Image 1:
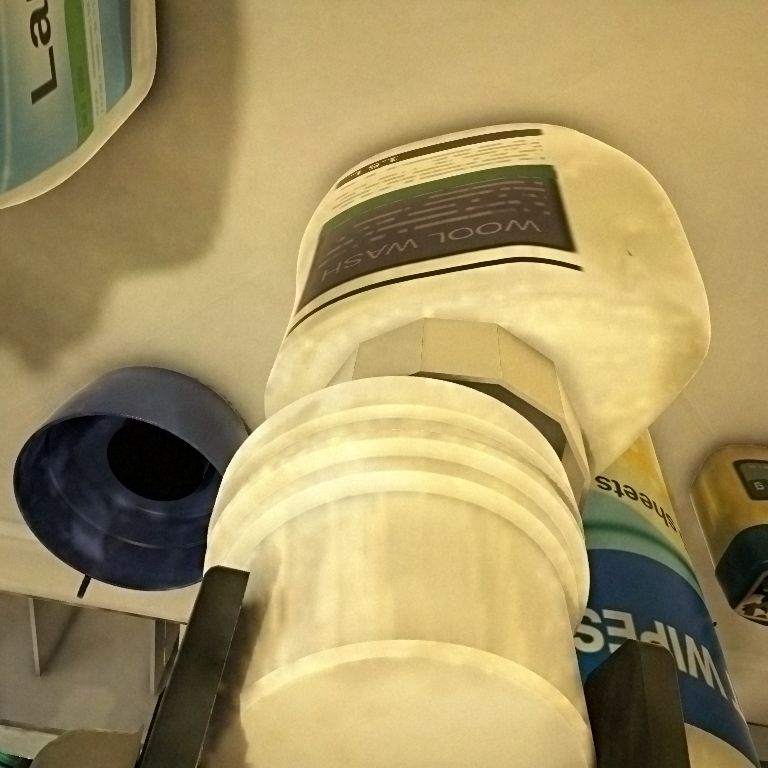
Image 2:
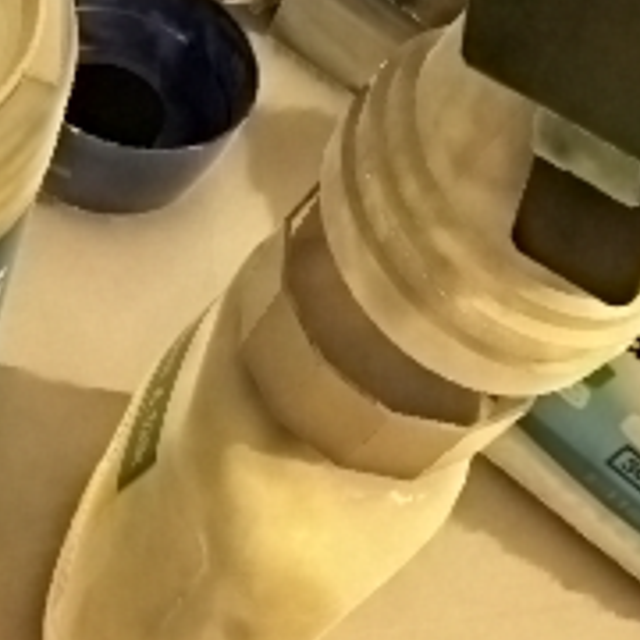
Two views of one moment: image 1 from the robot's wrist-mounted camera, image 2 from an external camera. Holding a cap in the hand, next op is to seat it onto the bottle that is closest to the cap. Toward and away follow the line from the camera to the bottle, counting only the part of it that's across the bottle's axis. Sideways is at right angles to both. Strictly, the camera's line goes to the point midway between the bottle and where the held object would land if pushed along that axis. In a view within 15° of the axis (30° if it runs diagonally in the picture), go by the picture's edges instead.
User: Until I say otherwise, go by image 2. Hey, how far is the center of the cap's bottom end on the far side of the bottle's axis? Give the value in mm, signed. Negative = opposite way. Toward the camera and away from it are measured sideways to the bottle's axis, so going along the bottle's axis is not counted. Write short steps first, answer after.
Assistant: Image 2: leading end at (484, 228), bottle at (427, 288)
Image 1: leading end at (394, 521), bottle at (444, 494)
Let g be the gap along the axis, d the offset away from image 2's camera, and s the offset to the right in image 2
s ≈ 0.7 mm
In image 2 it looks 16.8 mm out along the axis: 0.69 g + 0.73 d = 16.8
In image 1 it looks -10.5 mm across the axis (right is positive): -0.99 d + 0.17 s = -10.5
Solving: g = 13.0 mm, d = 10.7 mm
So: 10.7
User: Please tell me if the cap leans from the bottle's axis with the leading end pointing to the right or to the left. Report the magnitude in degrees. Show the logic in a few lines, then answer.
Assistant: Leading end at (484, 228)
10 mm back along its center line: (509, 204)
If it were straight, that would be at (508, 200)
The difference has a component of 2.9 px to the right
At about 5.03 px/mm, that's 2.9 / 5.03 = 0.6 mm
Its tail end leans asin(0.6 / 10) = 3° that way, so its leading end points to the left
So: Left, 3°
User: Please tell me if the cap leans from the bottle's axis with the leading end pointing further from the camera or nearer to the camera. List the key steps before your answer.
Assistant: If it were straight, the cap would be seen about 48° from end-on
It's seen about 44° from end-on
Its tail end leans 48 - 44 = 4° nearer to the camera, so its leading end points further from the camera
So: Further
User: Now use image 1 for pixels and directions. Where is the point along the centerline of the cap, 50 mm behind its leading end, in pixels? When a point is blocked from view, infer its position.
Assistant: (396, 718)
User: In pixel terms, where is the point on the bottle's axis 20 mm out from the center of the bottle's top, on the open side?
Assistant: (442, 555)
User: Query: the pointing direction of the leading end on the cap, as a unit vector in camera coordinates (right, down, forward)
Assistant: [0.00, -0.48, 0.88]
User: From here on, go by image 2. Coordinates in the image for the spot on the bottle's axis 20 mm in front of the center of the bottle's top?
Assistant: (474, 235)
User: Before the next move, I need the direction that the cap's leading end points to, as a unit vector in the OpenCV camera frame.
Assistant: [-0.30, 0.52, 0.80]
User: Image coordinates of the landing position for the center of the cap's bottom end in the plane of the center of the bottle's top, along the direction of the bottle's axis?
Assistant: (454, 263)
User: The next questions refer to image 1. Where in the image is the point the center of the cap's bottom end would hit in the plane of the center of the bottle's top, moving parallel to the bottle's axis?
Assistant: (398, 483)
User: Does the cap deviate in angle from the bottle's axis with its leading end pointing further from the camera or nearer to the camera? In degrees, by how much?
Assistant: Further, 3°
